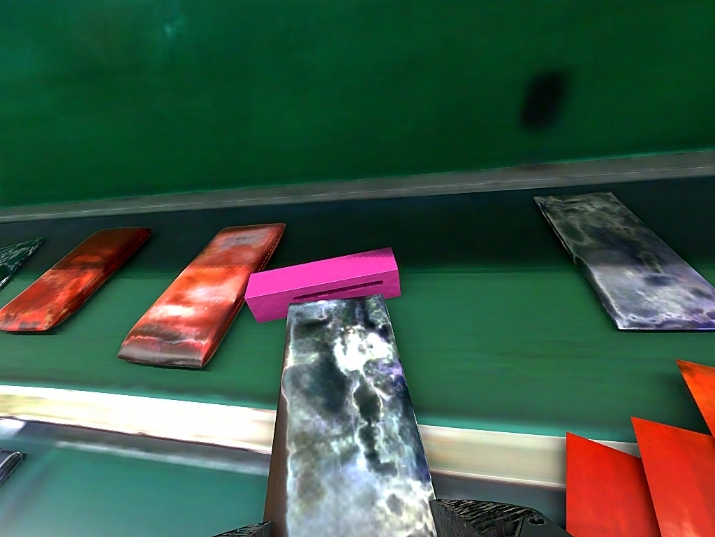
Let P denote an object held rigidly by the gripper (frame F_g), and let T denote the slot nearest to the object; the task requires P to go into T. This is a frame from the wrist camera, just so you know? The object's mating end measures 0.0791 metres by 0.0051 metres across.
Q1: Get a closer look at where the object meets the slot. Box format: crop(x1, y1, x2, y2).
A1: crop(170, 177, 530, 537)
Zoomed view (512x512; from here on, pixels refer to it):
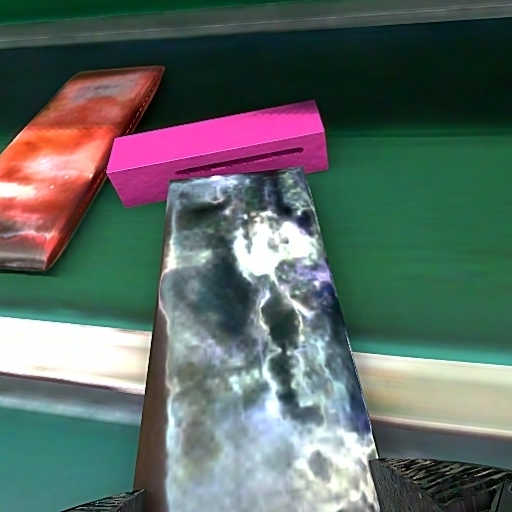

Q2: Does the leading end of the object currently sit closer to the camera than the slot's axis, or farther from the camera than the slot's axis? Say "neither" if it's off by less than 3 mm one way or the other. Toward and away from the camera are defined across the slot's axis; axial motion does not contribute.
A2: neither

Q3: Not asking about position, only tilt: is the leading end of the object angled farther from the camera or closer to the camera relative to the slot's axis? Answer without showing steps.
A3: Farther

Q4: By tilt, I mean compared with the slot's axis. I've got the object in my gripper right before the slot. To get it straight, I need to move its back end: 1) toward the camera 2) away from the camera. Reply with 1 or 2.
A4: 2

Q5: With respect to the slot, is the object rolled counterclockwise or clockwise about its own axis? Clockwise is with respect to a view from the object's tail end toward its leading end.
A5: Clockwise

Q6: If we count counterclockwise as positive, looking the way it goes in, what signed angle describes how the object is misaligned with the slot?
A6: -7°

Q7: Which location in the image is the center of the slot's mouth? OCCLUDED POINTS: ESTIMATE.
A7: [239, 162]

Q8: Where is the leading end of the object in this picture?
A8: [236, 173]

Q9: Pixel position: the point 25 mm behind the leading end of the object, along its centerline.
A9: [239, 203]

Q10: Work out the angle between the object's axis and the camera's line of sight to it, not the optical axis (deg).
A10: 41

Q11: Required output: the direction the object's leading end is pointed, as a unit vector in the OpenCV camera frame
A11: [-0.10, -0.58, 0.81]

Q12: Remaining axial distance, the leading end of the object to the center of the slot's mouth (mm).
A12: 11.6 mm

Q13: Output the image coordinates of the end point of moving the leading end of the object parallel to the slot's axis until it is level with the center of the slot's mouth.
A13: [235, 160]
